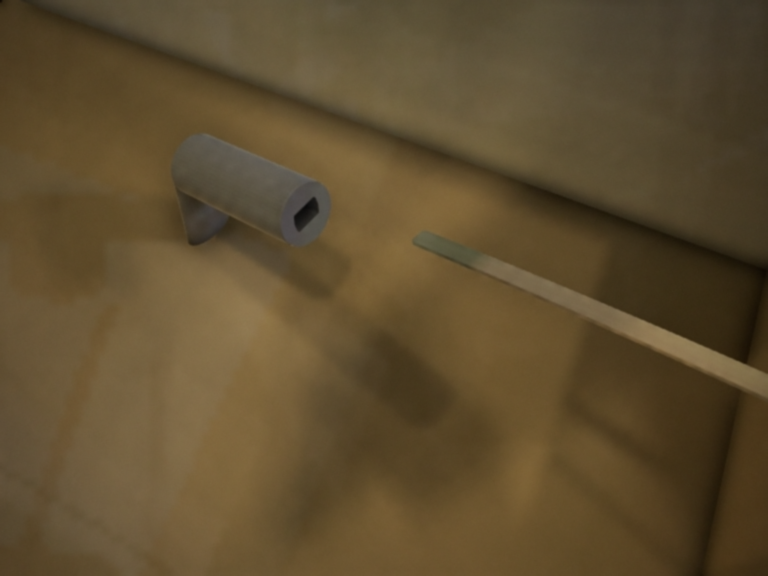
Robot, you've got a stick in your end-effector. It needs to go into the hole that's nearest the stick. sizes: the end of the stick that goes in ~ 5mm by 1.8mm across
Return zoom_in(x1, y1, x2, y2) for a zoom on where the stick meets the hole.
zoom_in(240, 110, 540, 410)
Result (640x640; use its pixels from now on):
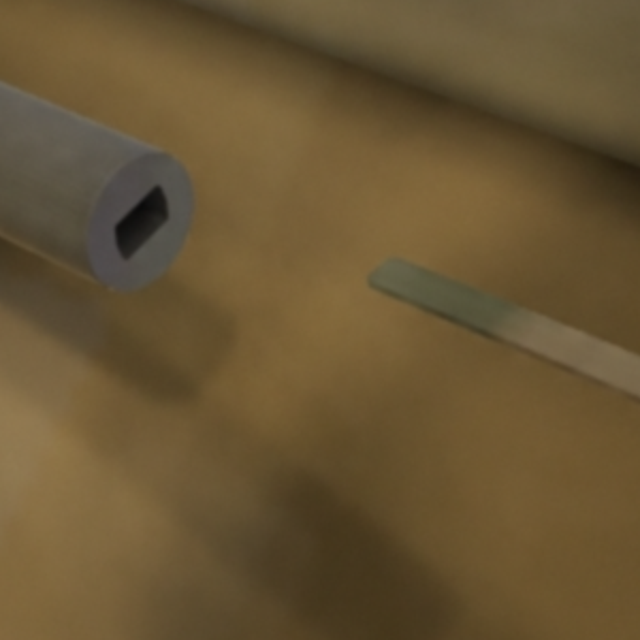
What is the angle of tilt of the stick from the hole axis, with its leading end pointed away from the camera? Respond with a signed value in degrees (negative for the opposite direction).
7
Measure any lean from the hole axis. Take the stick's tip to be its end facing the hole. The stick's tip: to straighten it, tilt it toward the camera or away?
Toward, by 7°.
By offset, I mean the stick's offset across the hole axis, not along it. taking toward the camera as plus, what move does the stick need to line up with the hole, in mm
+8.0 mm
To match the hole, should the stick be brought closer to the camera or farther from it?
Closer
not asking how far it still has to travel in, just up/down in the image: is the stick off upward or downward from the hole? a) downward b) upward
b
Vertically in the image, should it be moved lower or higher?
Lower
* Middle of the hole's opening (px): (142, 222)
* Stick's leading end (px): (379, 270)
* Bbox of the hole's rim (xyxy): [114, 185, 168, 259]
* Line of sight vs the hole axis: 49 deg
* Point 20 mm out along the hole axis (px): (273, 283)
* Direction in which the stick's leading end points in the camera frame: [-0.66, -0.35, 0.67]
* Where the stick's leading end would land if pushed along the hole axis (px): (205, 194)
